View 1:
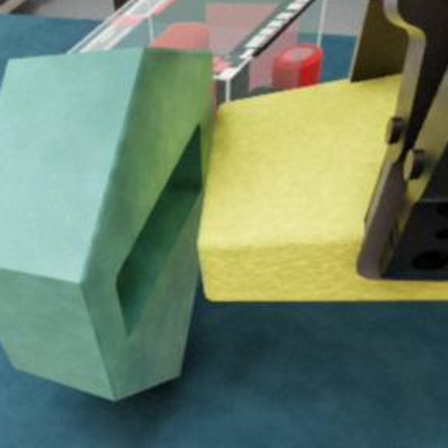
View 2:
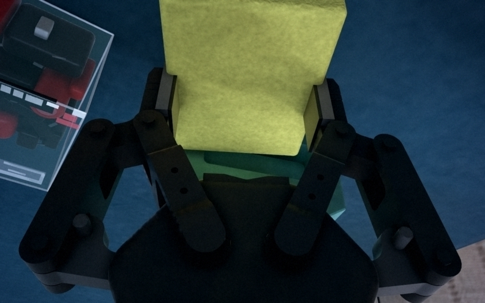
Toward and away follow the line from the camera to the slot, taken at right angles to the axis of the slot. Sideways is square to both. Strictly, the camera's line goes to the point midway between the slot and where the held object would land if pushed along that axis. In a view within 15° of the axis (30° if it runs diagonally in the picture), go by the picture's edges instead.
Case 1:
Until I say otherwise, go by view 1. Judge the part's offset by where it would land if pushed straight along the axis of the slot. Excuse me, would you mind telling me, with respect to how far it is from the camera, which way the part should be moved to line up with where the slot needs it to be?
Nearer the camera
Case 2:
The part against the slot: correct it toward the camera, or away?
toward the camera
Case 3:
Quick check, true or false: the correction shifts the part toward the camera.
True
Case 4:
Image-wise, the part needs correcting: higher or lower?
Lower
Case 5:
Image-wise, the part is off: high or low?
High
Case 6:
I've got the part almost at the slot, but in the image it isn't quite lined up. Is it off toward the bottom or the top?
top
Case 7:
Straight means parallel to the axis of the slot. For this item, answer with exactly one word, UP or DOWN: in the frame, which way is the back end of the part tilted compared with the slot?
UP
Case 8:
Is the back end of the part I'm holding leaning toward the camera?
No.
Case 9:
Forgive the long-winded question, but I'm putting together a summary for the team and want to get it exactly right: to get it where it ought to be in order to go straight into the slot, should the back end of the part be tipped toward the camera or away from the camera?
Toward
